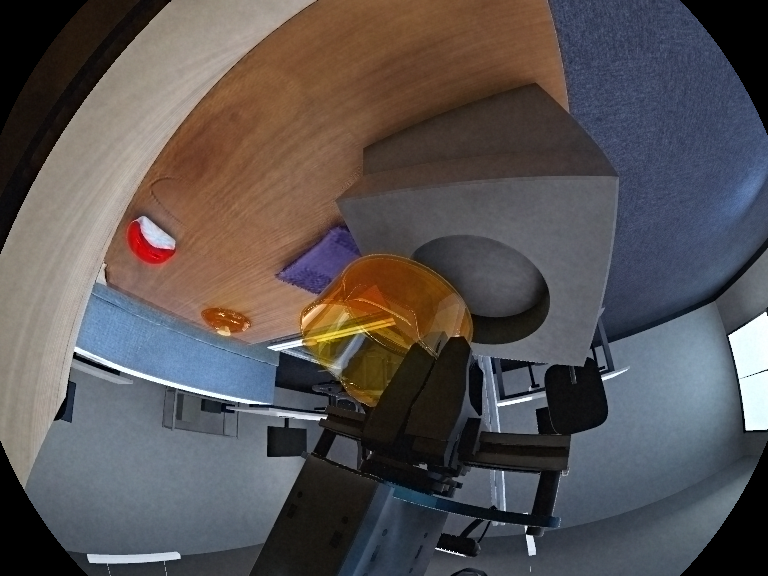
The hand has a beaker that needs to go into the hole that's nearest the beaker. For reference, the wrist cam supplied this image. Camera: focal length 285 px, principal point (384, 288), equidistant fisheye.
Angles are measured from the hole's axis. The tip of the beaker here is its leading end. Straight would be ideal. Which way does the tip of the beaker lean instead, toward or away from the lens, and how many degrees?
Away from the lens, 4°
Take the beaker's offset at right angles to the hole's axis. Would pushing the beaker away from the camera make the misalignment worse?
Yes
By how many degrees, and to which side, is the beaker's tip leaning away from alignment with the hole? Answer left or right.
2 degrees, right
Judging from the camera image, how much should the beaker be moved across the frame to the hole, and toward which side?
32.8 mm toward the right
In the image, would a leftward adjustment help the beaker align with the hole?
No
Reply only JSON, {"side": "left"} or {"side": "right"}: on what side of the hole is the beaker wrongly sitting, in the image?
{"side": "left"}
